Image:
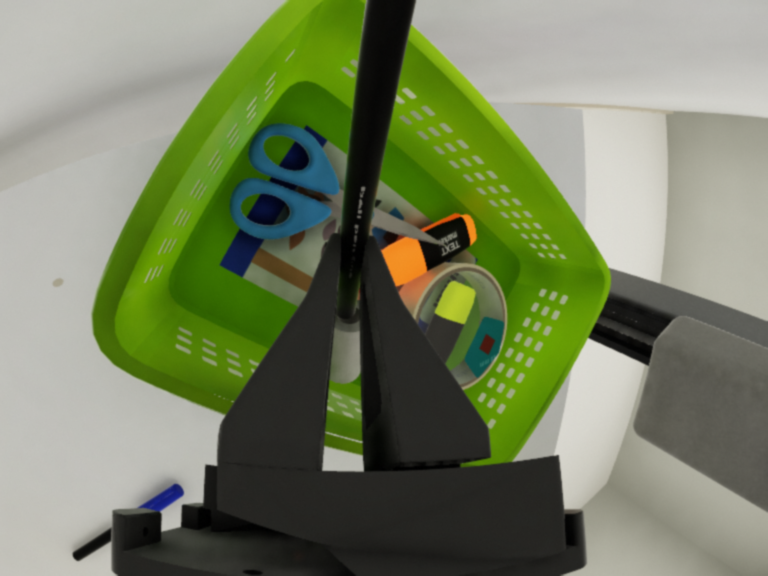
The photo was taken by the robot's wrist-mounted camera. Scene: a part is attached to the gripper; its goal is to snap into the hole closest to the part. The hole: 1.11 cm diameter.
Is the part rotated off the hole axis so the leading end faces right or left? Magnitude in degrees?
0°
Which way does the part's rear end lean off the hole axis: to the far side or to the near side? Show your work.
Leading end at [344, 310]
50 mm back along its center line: [353, 241]
If it were straight, that would be at [357, 216]
The difference has a component of 21.4 px to the near side
At about 1.69 px/mm, that's 21.4 / 1.69 = 12.7 mm
Its rear end leans asin(12.7 / 50) = 15° that way, so its leading end points to the far side
=> Near side
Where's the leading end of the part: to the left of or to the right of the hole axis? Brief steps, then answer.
Leading end at [344, 310], hole at [348, 314]
Gap along the axis ≈ 1.3 mm
Pushed straight in, it lands at [344, 312]
Its miss has a component of 4.4 px left
Scale that way ≈ 2.23 px/mm
Offset = 4.4 / 2.23 = 2.0 mm
=> Left
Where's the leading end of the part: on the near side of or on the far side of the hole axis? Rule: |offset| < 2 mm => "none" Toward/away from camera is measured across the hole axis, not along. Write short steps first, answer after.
Leading end at [344, 310], hole at [348, 314]
Gap along the axis ≈ 1.3 mm
Pushed straight in, it lands at [344, 312]
Its miss has a component of 1.4 px to the far side
Scale that way ≈ 1.68 px/mm
Offset = 1.4 / 1.68 = 0.8 mm
=> none
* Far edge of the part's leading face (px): [346, 301]
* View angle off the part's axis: 27°
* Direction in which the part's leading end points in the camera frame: [-0.15, 0.51, 0.85]
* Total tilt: 15°
